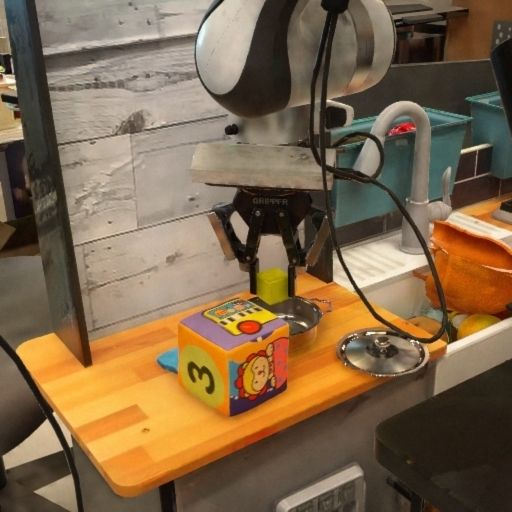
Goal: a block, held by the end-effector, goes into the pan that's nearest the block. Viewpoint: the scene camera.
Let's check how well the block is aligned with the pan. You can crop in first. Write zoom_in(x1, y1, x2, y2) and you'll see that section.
zoom_in(200, 210, 380, 390)
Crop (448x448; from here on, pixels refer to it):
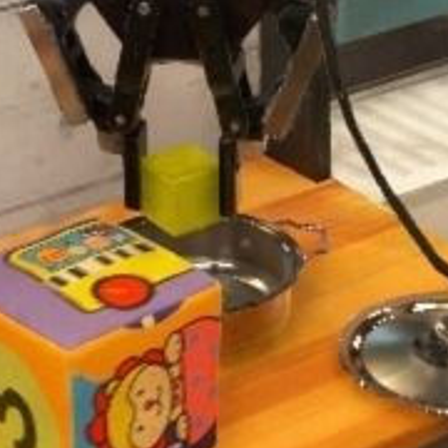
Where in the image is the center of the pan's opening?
[192, 258]
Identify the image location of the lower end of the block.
[183, 217]
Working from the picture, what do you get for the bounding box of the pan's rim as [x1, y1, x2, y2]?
[85, 210, 298, 312]
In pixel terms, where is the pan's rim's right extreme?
[299, 256]
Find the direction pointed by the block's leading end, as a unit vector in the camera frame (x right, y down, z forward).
[0.03, 0.91, 0.42]
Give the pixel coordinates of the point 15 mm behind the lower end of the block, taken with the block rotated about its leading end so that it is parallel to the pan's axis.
[182, 188]
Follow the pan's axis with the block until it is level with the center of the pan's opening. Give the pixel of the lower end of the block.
[183, 251]
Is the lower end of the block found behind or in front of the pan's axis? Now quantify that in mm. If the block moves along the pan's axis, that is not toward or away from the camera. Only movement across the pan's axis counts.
Unclear from this view: probably between 4.0 mm behind and 14.0 mm behind. A closer look or another angle would help.
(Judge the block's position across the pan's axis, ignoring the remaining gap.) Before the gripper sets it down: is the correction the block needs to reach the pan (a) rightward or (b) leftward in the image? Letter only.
a
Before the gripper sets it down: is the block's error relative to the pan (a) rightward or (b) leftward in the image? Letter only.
b
